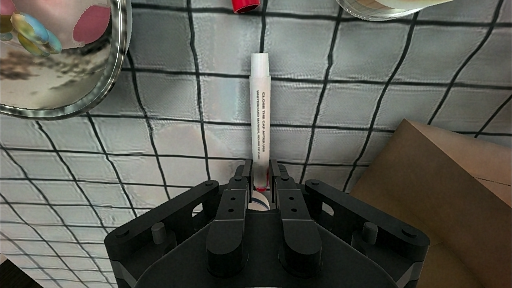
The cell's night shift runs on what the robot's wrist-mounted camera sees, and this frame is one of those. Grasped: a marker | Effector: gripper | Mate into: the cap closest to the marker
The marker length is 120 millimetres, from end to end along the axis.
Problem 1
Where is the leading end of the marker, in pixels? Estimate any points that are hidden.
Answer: (259, 53)
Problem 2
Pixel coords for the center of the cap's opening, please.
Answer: (247, 8)
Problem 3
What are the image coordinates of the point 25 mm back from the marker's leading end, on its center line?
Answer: (260, 91)
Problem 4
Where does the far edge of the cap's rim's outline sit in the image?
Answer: (247, 11)
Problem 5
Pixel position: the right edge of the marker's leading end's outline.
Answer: (268, 52)
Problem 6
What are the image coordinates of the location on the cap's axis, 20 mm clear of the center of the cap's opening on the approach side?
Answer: (255, 46)
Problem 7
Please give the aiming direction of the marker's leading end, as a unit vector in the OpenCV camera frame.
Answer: [-0.02, -0.87, -0.49]
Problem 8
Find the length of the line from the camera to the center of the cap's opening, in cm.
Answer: 12.9 cm
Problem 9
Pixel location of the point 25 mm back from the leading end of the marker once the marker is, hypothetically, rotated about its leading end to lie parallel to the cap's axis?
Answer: (267, 90)
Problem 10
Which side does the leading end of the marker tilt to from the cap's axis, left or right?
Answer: right
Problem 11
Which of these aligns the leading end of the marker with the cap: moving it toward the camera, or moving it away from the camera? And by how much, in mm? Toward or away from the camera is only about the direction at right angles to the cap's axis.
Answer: Hard to tell from this view: somewhere between 3 mm toward and 9 mm away. A closer look or another angle would help.
